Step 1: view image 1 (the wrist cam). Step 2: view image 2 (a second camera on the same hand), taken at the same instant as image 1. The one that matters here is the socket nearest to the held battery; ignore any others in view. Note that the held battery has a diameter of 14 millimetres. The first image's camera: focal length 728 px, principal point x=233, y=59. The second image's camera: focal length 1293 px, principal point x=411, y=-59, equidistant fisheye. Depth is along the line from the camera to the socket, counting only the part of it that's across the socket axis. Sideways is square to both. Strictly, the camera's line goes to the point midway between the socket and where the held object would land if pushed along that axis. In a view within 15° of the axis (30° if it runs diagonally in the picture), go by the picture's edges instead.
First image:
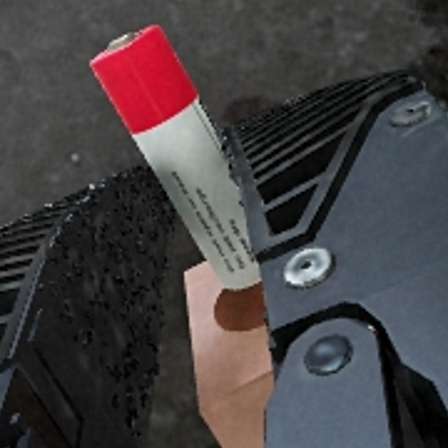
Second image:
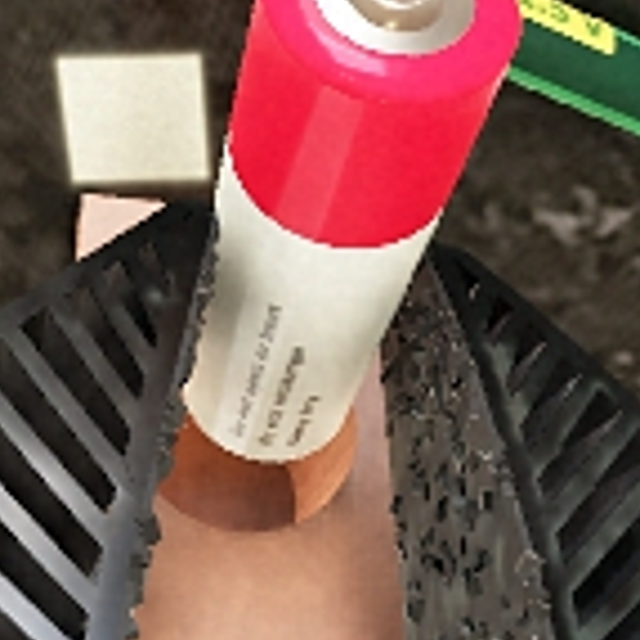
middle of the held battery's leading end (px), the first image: x=254, y=266
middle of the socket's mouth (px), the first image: x=259, y=292
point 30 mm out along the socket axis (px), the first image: x=185, y=164
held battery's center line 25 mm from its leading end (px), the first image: x=189, y=156
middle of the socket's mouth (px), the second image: x=243, y=421
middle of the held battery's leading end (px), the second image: x=266, y=384
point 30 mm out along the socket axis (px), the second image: x=307, y=287
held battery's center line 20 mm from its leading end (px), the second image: x=305, y=266
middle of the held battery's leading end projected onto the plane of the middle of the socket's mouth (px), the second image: x=259, y=400
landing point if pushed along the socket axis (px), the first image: x=263, y=283
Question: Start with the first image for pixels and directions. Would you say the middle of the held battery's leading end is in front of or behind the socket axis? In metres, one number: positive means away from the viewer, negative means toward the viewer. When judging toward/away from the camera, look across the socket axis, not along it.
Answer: 0.0017
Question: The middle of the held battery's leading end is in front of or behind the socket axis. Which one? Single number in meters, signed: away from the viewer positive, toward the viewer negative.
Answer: 0.0017
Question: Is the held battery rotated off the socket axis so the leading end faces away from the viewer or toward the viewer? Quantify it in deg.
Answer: 6 degrees toward
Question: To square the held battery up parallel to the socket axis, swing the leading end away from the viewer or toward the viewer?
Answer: away
